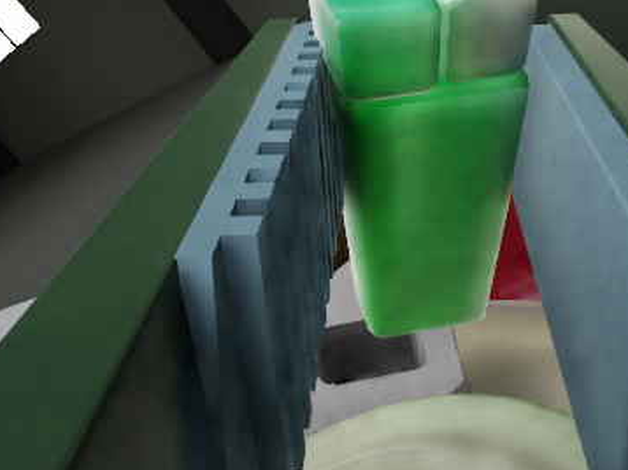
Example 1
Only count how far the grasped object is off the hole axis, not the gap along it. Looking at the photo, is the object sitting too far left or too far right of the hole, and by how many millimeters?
Too far right, 12.3 mm
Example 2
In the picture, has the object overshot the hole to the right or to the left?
It has overshot to the right.
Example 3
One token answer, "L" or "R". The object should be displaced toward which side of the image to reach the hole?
L
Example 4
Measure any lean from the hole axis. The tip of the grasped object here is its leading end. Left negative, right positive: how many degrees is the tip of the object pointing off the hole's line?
-4°
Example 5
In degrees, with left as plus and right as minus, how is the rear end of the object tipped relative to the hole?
-4°
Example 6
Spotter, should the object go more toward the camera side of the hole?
No
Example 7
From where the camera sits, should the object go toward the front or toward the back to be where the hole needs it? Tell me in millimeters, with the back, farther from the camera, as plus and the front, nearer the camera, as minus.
+5.9 mm
